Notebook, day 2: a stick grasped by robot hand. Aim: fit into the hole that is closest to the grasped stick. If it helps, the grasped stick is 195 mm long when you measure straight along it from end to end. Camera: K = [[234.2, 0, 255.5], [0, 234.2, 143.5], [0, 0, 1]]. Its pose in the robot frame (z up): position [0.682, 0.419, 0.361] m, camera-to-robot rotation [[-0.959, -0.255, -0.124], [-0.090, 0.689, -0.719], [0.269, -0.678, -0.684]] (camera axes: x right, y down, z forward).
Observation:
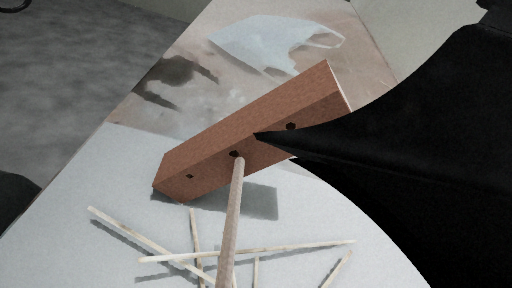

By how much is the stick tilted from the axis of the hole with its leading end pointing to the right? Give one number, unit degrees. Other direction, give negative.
2

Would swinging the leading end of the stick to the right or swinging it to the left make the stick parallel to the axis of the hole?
Left

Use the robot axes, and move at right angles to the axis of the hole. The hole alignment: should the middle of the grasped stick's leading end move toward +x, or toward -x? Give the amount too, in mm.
4.8 mm +x

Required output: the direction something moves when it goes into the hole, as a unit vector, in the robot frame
[0.08, -1.00, 0.00]

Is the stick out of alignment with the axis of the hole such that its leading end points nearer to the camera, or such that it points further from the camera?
Further

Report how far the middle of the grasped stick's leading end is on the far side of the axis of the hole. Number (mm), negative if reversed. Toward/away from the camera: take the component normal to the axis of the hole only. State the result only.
2.2

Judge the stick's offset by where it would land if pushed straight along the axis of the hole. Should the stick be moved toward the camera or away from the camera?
toward the camera

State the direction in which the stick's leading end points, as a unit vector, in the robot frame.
[0.02, -0.99, -0.13]

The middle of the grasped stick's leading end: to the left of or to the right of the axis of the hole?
Right

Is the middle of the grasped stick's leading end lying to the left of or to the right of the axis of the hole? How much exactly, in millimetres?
4.5 mm right

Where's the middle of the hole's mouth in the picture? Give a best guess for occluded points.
(234, 154)

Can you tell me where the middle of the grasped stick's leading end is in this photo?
(240, 160)

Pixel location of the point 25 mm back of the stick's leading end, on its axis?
(236, 187)

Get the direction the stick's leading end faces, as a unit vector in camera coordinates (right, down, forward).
[0.03, -0.60, 0.80]

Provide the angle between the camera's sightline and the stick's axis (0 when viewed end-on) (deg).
41

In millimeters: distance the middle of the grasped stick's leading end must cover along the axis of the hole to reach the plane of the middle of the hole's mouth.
3.6 mm

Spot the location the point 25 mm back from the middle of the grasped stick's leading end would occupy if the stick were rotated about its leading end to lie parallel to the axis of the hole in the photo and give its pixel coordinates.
(237, 191)

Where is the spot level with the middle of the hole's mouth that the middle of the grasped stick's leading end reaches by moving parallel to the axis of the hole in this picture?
(240, 156)
